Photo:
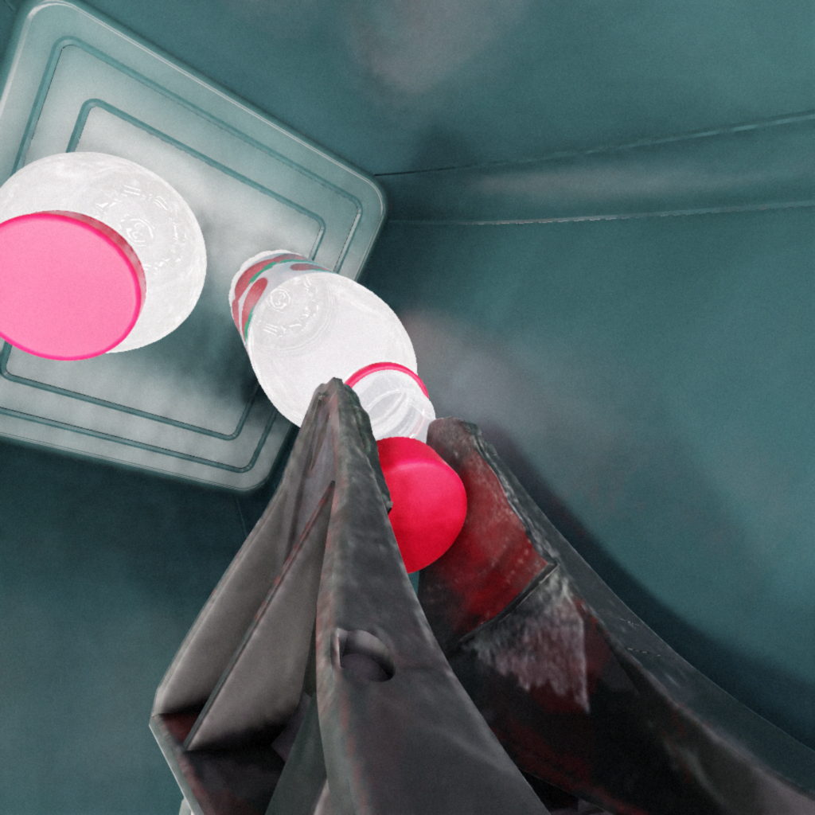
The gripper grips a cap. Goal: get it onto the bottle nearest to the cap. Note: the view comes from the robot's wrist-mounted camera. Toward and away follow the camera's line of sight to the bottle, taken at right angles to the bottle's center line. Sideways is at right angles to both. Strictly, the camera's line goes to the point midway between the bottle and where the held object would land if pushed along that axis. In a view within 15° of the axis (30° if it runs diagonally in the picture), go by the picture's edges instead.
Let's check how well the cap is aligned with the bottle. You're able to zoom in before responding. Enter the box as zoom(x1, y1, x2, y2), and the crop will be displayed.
zoom(240, 330, 490, 580)
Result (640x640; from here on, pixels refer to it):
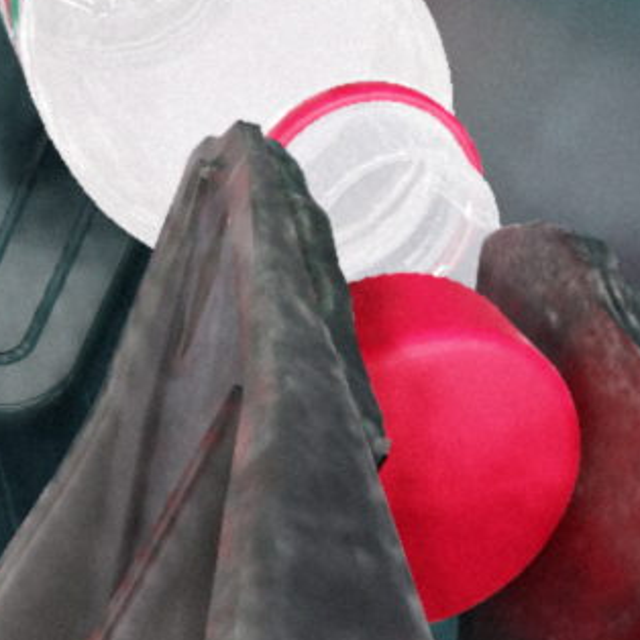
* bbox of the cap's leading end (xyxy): [225, 270, 525, 557]
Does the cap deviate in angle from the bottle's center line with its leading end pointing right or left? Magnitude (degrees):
1.2° left
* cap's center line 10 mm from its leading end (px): (420, 470)
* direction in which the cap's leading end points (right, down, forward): [-0.38, -0.33, 0.86]
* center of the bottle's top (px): (404, 248)
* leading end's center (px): (382, 419)
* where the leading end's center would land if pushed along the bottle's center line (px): (309, 316)
